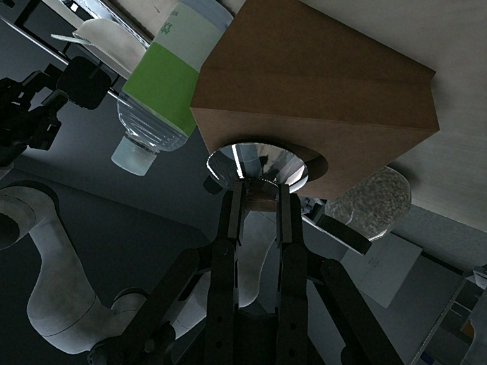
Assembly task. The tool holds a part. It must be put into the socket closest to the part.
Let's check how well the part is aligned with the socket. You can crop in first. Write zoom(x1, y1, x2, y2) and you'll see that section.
zoom(120, 60, 370, 310)
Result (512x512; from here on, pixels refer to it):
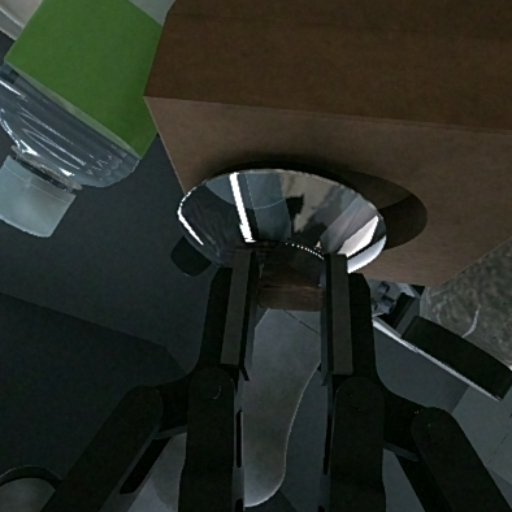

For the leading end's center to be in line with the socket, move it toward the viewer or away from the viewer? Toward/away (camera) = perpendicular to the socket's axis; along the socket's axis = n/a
away

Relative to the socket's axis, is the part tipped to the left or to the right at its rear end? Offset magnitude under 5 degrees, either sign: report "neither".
neither

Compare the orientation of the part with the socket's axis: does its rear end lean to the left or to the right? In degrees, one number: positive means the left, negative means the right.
-1

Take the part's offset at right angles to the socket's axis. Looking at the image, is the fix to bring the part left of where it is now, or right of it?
The fix is to bring it right.

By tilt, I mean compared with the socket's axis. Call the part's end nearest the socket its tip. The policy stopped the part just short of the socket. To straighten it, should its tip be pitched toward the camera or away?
Its tip should be pitched toward the camera.

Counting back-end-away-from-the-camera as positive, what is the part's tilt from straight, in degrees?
-8 degrees

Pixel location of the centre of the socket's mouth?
(321, 220)

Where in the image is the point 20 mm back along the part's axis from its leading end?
(275, 265)

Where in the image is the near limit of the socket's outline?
(333, 168)

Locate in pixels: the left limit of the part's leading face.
(193, 212)

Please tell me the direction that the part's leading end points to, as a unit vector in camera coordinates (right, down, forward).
[0.13, -0.87, 0.47]

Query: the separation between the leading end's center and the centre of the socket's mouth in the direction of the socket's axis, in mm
6 mm

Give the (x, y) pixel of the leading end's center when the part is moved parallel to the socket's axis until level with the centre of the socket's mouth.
(282, 206)

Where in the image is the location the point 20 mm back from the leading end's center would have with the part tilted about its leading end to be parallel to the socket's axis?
(274, 268)
